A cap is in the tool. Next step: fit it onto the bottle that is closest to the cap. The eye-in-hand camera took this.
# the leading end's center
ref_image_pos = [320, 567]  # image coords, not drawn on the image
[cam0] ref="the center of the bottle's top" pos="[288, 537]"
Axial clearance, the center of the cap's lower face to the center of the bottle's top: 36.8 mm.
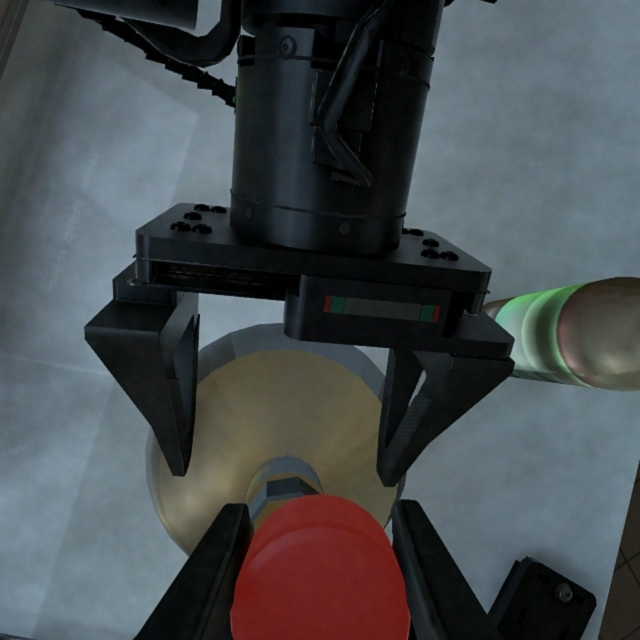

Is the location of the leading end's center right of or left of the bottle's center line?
Right
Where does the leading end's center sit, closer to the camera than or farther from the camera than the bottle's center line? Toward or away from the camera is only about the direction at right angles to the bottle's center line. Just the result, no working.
Closer
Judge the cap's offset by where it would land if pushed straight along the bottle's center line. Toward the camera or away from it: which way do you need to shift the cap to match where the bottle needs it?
Away
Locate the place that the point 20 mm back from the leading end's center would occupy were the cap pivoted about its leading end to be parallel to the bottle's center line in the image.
[333, 622]
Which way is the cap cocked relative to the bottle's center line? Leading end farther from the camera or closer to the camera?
Farther
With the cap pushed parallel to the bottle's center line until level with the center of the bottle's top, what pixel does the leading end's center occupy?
[306, 507]
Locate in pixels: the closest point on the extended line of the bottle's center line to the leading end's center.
[296, 608]
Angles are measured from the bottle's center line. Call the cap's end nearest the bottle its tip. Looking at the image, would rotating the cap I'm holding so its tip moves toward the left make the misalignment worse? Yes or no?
No
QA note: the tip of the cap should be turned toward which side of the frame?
Left
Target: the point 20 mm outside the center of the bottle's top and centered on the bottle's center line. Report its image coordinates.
[292, 570]
